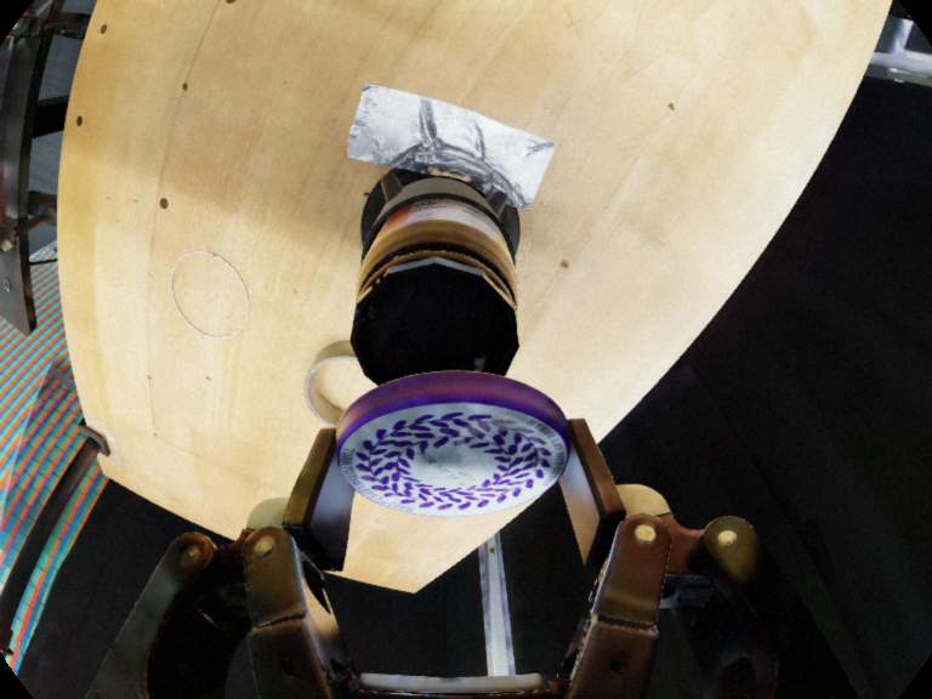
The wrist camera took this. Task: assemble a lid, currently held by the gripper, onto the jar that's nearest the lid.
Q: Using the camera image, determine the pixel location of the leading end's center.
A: [453, 449]
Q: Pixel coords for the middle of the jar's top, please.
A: [434, 344]
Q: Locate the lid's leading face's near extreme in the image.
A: [458, 369]
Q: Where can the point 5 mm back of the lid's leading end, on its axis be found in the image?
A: [453, 465]
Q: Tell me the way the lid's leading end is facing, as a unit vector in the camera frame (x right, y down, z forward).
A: [-0.04, -0.68, 0.73]
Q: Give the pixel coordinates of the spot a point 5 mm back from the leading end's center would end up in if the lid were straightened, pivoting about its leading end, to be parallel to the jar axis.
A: [453, 463]
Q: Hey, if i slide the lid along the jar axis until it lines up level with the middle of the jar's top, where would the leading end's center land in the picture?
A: [452, 367]
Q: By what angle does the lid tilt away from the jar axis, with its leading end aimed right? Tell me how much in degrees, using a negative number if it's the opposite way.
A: -1
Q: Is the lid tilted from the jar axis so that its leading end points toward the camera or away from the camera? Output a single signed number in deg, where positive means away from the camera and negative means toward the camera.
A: -9
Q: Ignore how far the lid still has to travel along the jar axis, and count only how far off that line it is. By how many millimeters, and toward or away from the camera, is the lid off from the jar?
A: 9.8 mm away from the camera.
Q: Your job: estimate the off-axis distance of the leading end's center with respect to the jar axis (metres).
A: 0.0120 m
